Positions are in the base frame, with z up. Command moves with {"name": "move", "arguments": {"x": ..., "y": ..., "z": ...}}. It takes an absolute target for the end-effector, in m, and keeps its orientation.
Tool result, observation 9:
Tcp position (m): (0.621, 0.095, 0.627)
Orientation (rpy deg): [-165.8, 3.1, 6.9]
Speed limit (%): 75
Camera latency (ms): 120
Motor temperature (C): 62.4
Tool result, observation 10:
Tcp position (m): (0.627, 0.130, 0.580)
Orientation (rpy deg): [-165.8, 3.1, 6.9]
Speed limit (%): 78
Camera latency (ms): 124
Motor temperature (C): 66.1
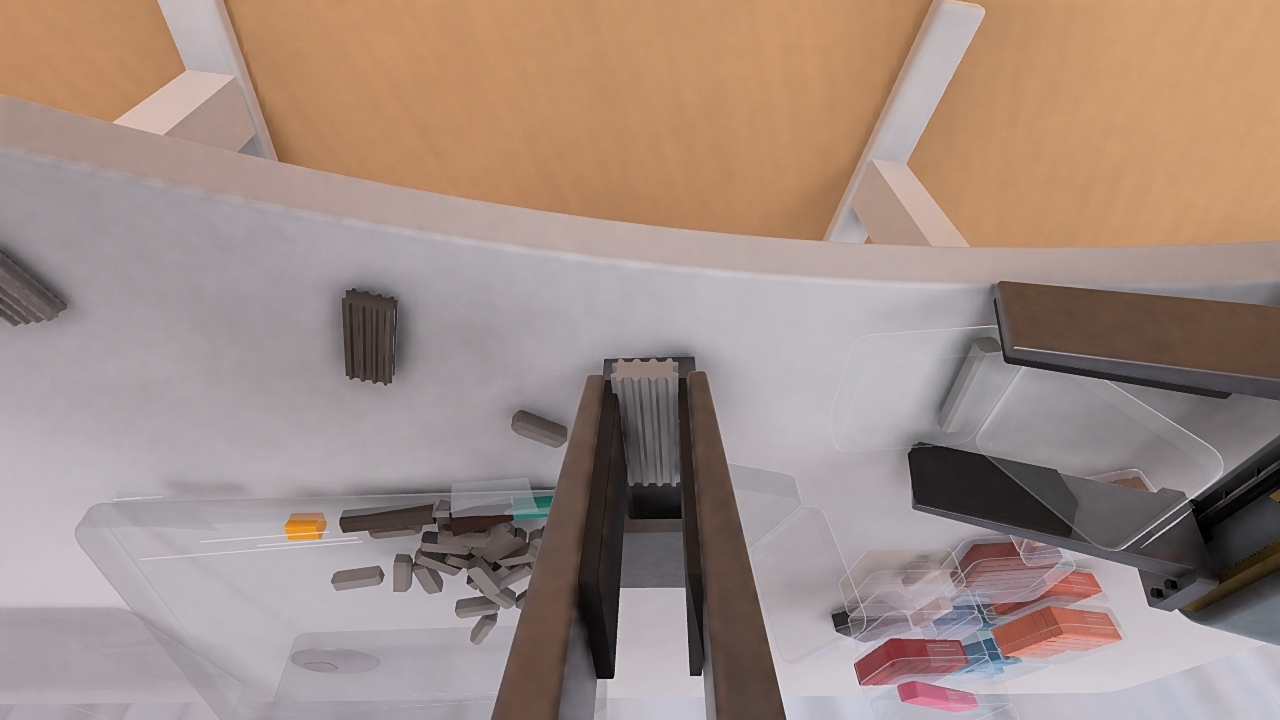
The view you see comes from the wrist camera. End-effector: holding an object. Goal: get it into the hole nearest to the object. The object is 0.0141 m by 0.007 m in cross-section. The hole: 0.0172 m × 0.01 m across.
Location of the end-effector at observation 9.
(0.621, 0.095, 0.627)
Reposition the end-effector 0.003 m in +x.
{"name": "move", "arguments": {"x": 0.630, "y": 0.130, "z": 0.580}}
